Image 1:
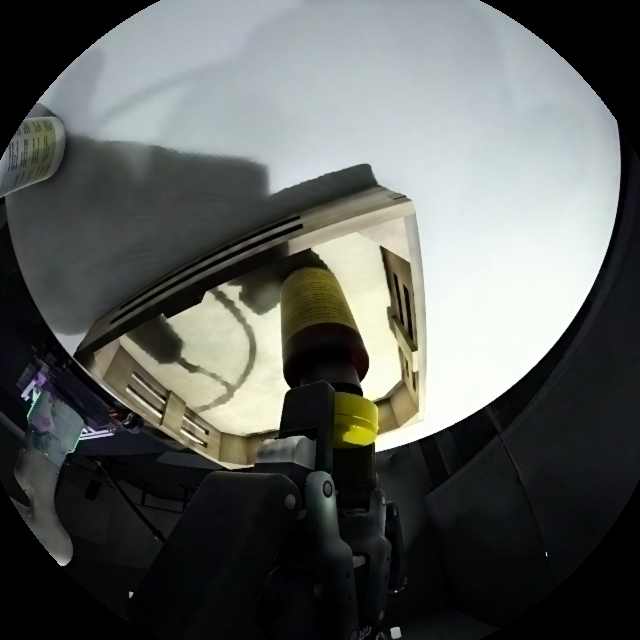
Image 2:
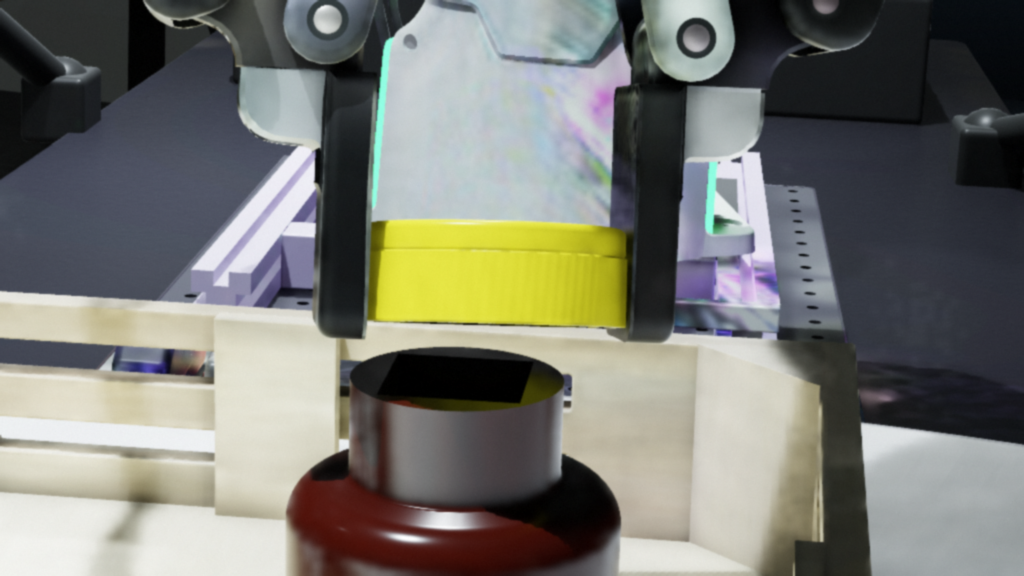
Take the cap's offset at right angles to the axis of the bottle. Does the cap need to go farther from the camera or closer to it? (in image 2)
Farther from the camera, by 2 mm.
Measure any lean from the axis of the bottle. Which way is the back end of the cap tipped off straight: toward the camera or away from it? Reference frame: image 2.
The back end is tipped away from the camera.
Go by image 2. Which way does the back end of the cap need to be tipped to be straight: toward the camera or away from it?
The back end needs to be tipped toward the camera.
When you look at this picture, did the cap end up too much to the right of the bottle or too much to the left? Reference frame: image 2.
right
